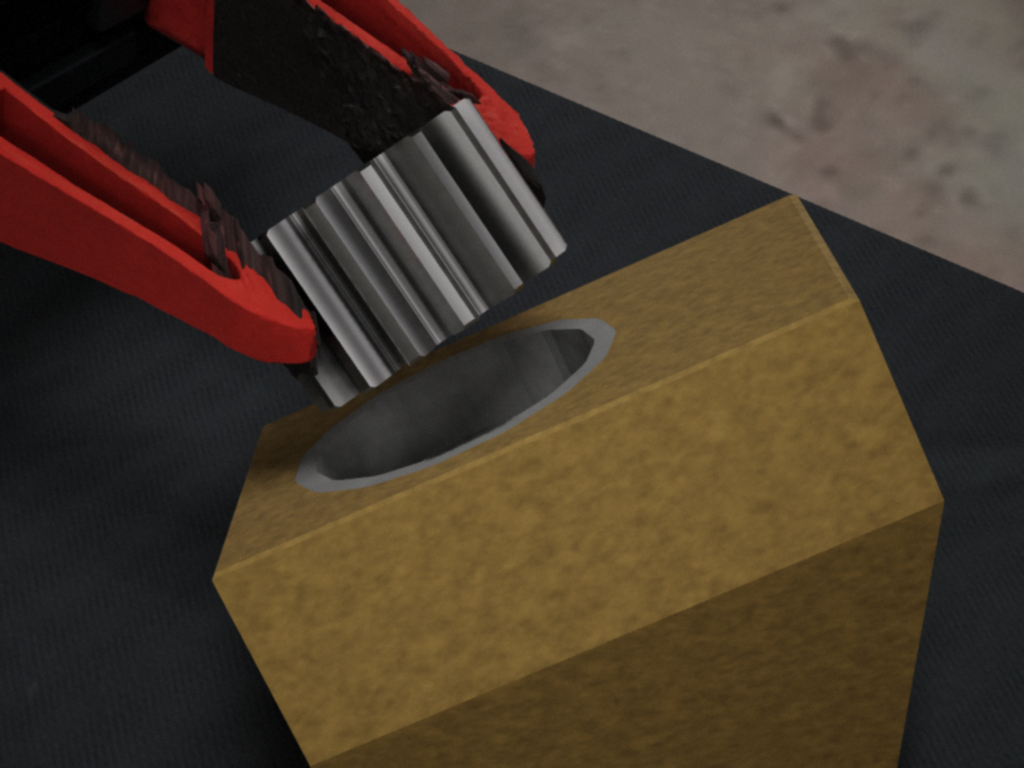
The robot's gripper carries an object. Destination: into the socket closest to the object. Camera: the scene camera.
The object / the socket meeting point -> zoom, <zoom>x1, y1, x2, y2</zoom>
<zoom>260, 30, 810, 580</zoom>
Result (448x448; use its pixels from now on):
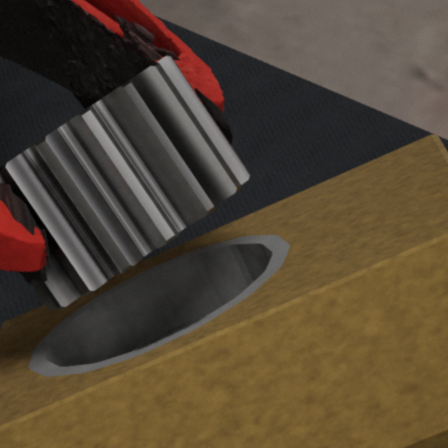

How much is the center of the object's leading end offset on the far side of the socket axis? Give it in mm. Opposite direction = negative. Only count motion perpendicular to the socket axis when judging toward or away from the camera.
-1.9

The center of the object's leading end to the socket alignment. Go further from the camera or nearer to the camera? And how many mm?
further, 1.9 mm

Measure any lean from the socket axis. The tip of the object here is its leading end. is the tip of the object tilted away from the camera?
no

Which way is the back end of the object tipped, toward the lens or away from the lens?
Away from the lens

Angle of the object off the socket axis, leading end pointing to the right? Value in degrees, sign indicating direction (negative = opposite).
8

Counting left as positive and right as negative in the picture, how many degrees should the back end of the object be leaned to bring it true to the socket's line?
-8°

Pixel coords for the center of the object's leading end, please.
(150, 243)

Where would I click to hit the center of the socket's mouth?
(158, 302)

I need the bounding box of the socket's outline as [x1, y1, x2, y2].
[46, 243, 272, 366]

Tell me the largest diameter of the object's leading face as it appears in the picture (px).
241 px

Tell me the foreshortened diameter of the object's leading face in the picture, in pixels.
18 px

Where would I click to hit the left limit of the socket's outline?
(45, 357)

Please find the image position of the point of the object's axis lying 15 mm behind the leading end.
(102, 172)

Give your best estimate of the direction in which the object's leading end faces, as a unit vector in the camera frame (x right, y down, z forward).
[0.56, 0.82, 0.11]

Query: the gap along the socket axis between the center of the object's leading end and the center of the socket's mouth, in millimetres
10.7 mm

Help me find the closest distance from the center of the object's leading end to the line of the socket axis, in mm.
3.9 mm

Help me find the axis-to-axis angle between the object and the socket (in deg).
13°
